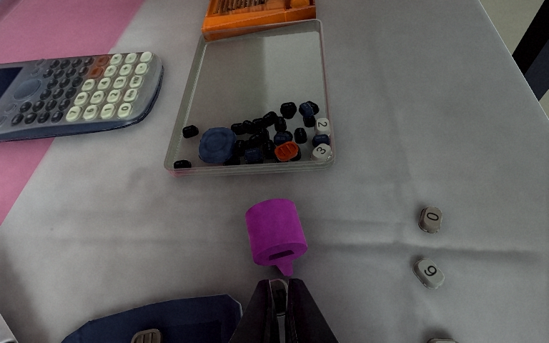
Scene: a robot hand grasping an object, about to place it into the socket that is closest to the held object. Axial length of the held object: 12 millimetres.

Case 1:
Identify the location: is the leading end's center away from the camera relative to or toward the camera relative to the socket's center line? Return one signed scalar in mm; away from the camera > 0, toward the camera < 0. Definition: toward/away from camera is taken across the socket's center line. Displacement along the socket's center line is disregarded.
+3.3
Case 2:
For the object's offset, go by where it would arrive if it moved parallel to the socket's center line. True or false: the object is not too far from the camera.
False
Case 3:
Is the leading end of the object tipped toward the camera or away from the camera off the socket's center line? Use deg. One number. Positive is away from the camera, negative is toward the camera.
-2
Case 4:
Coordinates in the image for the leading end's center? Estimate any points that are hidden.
(274, 278)
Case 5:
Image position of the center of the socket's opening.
(280, 254)
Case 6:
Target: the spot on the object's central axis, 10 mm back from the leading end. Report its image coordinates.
(281, 310)
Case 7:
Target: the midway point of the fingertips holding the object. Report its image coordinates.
(278, 297)
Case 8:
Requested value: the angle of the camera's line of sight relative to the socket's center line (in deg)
71°
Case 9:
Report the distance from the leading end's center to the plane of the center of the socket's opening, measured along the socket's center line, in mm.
6.2 mm
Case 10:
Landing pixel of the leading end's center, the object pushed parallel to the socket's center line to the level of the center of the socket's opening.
(270, 260)
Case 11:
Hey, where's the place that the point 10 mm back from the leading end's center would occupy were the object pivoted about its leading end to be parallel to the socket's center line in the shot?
(281, 309)
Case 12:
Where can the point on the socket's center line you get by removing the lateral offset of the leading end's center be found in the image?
(285, 272)
